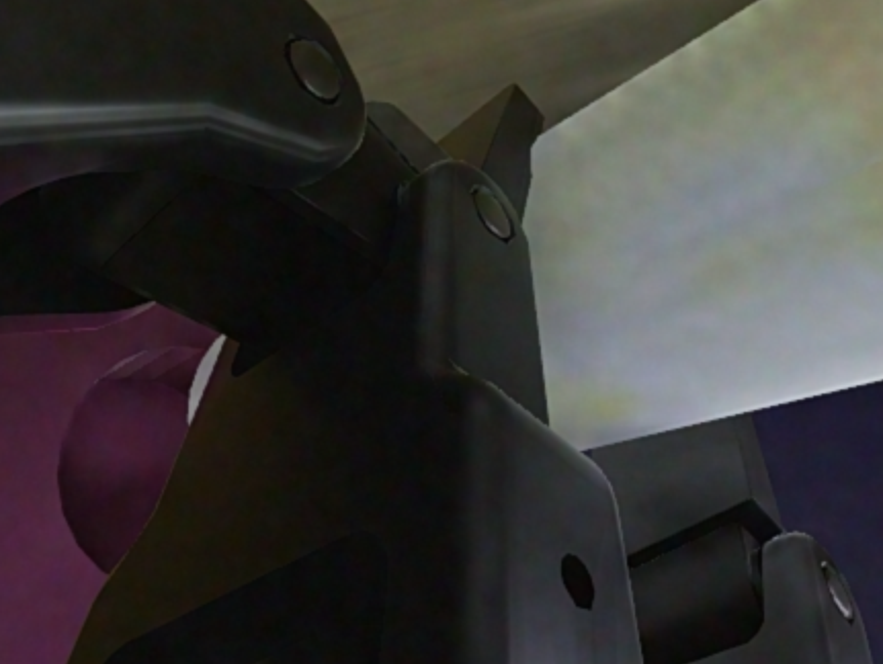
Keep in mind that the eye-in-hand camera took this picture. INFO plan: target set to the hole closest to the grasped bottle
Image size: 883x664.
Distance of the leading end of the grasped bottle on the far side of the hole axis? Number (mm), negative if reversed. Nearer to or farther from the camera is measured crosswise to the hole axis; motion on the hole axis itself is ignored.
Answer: 20.3

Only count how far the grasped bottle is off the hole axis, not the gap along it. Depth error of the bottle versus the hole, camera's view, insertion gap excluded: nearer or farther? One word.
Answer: farther

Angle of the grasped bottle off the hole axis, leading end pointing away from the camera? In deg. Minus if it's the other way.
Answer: 9.9

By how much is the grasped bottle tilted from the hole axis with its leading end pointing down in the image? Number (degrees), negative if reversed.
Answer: -1.9

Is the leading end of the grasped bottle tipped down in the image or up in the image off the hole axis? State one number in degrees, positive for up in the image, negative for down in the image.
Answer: 1.9

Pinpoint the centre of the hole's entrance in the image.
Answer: [185, 458]

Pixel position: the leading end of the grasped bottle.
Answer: [291, 408]

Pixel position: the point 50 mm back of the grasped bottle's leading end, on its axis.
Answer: [447, 344]

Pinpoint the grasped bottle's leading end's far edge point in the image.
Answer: [369, 371]

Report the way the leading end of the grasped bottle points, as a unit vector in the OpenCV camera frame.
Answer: [-0.69, 0.42, 0.59]

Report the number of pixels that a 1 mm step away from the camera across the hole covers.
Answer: 5.4

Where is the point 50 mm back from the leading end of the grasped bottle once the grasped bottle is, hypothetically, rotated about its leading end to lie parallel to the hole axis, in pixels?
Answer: [474, 320]

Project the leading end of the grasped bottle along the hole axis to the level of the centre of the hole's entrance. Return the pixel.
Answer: [271, 417]
